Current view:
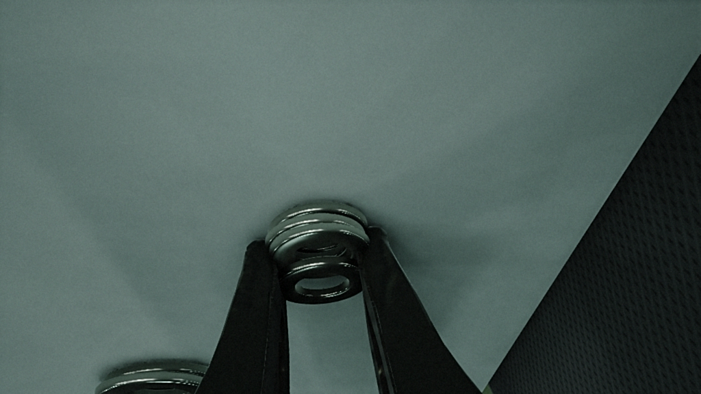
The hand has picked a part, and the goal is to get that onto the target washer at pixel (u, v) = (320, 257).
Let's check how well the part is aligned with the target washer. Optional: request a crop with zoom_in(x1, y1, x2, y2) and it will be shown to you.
zoom_in(220, 170, 430, 380)
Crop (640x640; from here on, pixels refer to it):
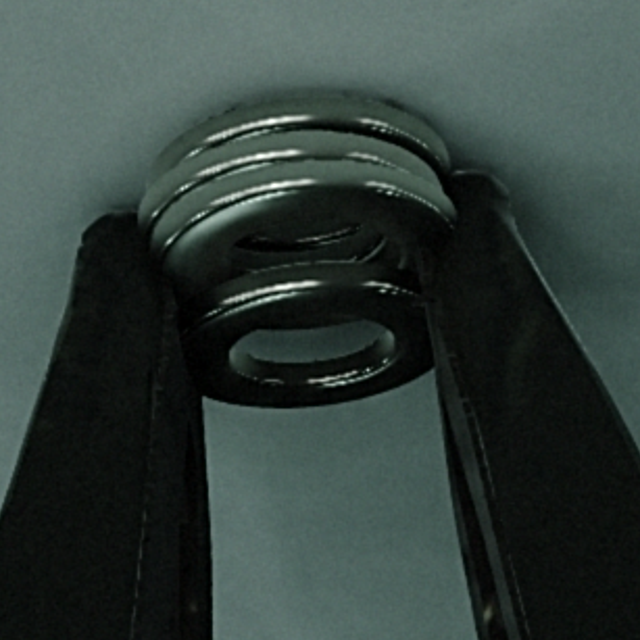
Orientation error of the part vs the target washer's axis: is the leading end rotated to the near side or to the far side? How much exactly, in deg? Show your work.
If it were straight, the part would be seen about 64° from end-on
It's seen about 66° from end-on
Its tail end leans 66 - 64 = 2° to the far side, so its leading end points to the near side
Final answer: Near side, 2 degrees
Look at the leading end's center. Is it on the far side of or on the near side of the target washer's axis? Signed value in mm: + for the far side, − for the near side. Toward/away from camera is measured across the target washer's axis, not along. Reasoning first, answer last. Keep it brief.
Leading end at [309, 326], target washer at [307, 266]
Gap along the axis ≈ 0.3 mm
Pushed straight on, it lands at [309, 322]
Its miss has a component of 56.1 px to the far side
Scale that way ≈ 6.93 px/mm
Offset = 56.1 / 6.93 = 8.1 mm
Final answer: 8.1
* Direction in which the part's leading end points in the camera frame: [-0.11, -0.84, 0.53]
